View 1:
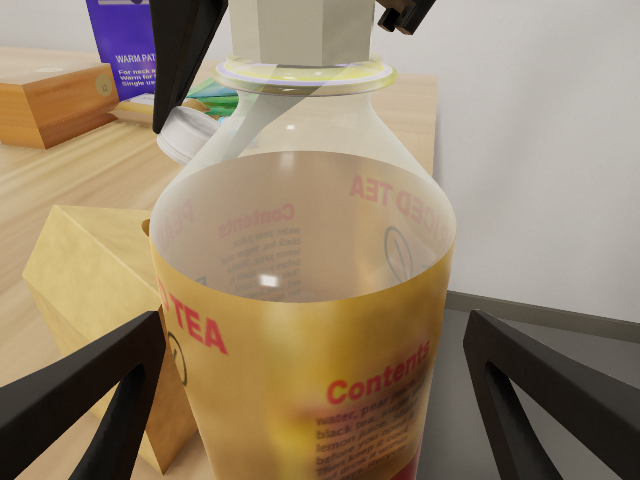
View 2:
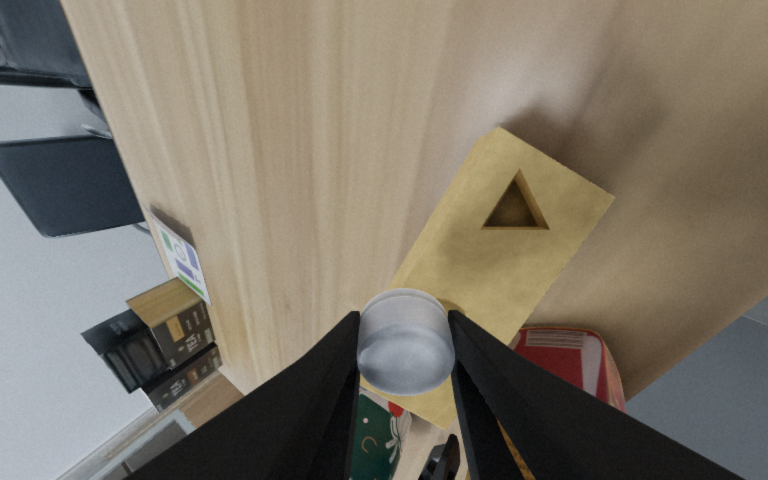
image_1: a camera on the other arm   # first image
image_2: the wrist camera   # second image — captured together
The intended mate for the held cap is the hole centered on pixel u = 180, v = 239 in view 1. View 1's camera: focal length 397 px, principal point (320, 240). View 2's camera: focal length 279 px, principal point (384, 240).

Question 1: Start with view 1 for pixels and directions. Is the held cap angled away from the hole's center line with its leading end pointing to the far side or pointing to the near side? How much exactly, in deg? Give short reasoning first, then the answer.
If it were straight, the held cap would be seen about 80° from end-on
It's seen about 67° from end-on
Its back end leans 80 - 67 = 13° to the near side, so its leading end points to the far side
Answer: Far side, 13°
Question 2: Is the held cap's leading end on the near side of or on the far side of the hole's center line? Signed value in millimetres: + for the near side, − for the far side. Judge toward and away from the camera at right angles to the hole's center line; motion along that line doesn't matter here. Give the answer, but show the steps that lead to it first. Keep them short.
View 1: leading end at (189, 153), hole at (180, 239)
View 2: leading end at (403, 325), hole at (434, 333)
Let g be the gap along the axis, d the offset away from view 1's camera, and s the offset to the right in view 1
s ≈ -13.5 mm
In view 1 it looks 37.1 mm out along the axis: 0.93 g + 0.36 d + 0.01 s = 37.1
In view 2 it looks -4.7 mm out along the axis: 0.5 g - 0.85 d + 0.16 s = -4.7
Solving: g = 31.7 mm, d = 21.6 mm
Answer: -21.6
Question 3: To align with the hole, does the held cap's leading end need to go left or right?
Right
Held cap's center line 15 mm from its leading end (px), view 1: (203, 125)
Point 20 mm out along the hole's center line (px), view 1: (201, 200)
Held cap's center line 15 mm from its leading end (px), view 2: (405, 360)
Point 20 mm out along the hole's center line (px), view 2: (441, 359)
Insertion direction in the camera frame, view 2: [0.04, -0.18, 0.98]
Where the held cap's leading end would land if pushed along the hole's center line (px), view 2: (401, 291)
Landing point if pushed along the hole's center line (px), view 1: (159, 211)
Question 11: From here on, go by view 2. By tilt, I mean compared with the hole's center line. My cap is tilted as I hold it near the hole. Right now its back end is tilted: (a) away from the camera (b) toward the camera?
a
